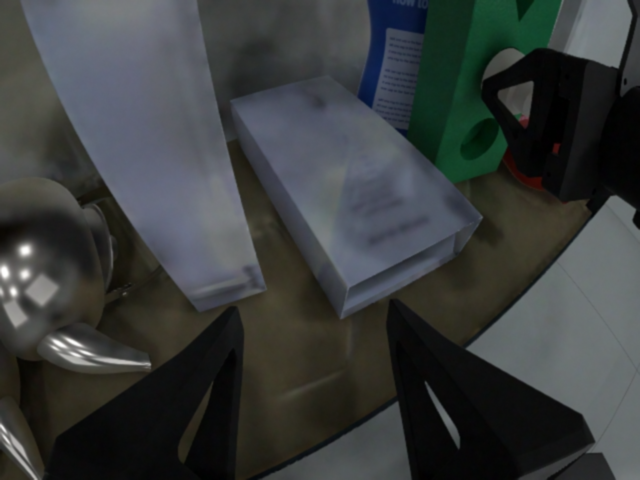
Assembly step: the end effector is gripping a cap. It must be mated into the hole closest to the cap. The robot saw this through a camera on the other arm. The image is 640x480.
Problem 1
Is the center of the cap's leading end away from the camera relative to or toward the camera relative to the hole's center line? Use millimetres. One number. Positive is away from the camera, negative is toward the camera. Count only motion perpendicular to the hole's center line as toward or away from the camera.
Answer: -9.0
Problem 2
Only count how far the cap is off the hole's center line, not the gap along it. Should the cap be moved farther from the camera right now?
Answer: Yes
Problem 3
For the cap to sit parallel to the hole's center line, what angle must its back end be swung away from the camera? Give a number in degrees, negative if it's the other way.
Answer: 1
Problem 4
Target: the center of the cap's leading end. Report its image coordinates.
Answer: (503, 76)
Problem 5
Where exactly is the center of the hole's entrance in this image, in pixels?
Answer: (503, 74)
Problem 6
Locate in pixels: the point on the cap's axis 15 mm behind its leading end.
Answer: (517, 86)
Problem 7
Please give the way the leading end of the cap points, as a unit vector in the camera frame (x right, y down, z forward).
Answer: [-0.34, -0.77, 0.53]
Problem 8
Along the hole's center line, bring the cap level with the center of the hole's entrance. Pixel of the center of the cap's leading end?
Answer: (496, 71)
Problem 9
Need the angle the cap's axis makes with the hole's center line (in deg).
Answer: 1
